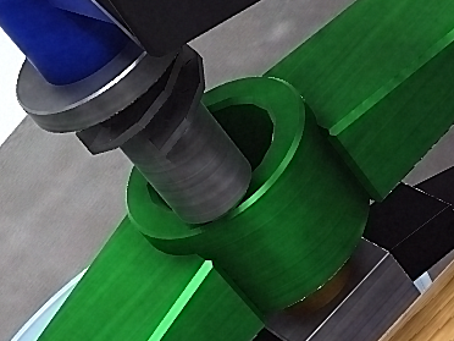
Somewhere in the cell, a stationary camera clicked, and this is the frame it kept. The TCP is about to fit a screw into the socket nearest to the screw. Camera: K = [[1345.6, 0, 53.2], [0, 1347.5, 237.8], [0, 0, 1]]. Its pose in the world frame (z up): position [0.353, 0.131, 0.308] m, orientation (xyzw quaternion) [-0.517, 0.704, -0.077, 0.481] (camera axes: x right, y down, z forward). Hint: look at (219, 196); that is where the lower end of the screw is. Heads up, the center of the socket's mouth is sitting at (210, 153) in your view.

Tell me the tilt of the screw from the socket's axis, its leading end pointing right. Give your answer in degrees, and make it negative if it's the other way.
-0.9

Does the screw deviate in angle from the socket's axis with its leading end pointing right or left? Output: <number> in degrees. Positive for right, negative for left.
-0.9

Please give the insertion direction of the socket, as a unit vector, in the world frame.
[0.00, 0.00, -1.00]

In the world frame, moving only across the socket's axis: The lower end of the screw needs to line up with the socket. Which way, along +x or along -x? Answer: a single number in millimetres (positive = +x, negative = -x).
10.9

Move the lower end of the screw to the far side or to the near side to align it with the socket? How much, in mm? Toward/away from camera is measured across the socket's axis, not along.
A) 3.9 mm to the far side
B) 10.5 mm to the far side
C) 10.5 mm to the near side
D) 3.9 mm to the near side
B

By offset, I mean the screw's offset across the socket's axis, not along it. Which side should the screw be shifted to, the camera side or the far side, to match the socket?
The far side, 10.5 mm.

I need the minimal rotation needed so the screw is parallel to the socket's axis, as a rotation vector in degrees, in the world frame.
[-1, -1, 0]

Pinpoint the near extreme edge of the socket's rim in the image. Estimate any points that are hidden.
(237, 184)

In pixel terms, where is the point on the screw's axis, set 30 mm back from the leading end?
(93, 42)

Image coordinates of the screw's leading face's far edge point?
(203, 177)

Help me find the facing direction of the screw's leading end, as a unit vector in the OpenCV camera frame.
[0.59, 0.62, 0.52]

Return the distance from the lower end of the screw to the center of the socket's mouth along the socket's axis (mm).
0.7 mm

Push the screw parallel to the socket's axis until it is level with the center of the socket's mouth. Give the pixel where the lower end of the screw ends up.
(221, 199)

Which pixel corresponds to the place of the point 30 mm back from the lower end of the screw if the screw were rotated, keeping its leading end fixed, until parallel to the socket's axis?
(90, 45)
